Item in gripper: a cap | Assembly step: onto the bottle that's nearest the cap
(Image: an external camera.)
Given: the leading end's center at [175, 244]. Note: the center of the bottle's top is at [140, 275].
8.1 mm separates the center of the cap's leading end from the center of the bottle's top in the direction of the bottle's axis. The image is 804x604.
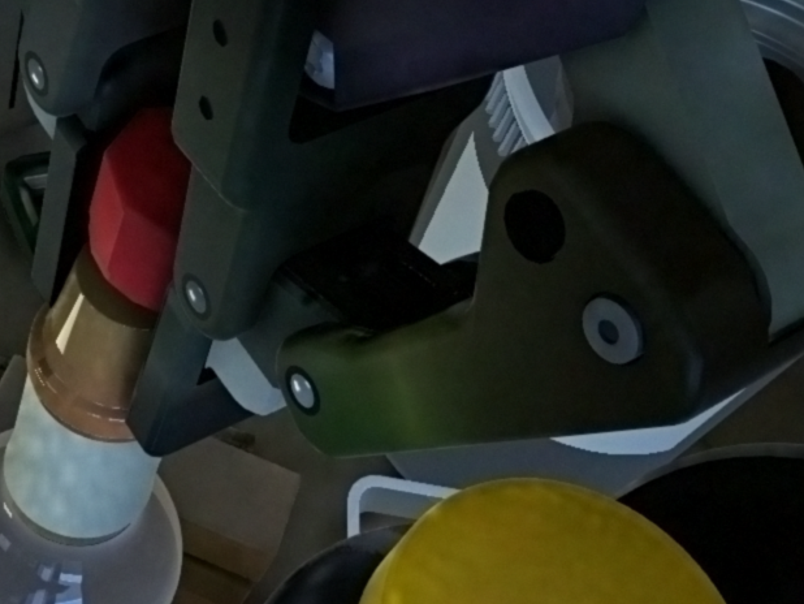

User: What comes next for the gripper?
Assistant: Move the cap 3.1 mm to the left. Then guide it straight on.
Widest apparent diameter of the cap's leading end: 176 px
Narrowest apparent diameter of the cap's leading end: 135 px
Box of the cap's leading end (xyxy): [88, 175, 260, 317]
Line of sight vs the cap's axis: 41 deg
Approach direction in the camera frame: [-0.19, 0.53, 0.83]
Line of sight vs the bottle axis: 38 deg
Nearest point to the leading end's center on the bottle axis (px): [152, 238]
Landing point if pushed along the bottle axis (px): [163, 280]
